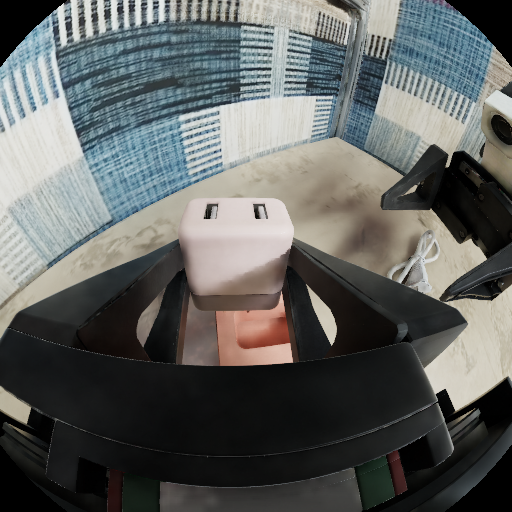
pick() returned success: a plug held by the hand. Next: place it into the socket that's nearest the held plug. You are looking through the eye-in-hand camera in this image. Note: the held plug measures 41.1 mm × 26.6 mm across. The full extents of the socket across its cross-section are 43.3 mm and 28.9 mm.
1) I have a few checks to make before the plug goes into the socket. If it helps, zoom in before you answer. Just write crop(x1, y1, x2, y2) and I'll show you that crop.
crop(140, 190, 330, 380)
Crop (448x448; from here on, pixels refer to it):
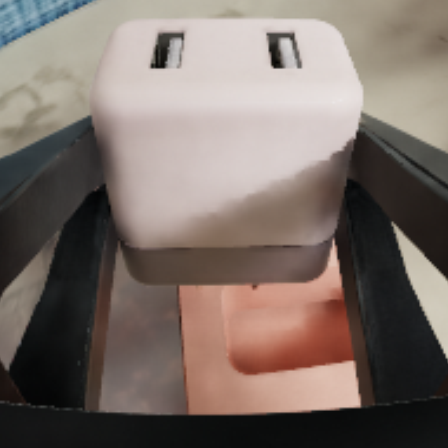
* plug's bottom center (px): (226, 281)
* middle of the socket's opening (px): (302, 318)
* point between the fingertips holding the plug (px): (225, 139)
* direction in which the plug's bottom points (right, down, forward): [-0.06, 0.75, 0.65]
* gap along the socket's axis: 23.6 mm
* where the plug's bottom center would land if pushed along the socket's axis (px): (229, 314)
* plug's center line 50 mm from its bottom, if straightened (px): (218, 154)
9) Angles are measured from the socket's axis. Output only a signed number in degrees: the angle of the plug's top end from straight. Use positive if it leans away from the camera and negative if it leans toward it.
12
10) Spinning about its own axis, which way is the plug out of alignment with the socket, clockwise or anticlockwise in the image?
It's out clockwise.
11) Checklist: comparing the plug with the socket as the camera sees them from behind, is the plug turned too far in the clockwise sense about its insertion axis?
Yes
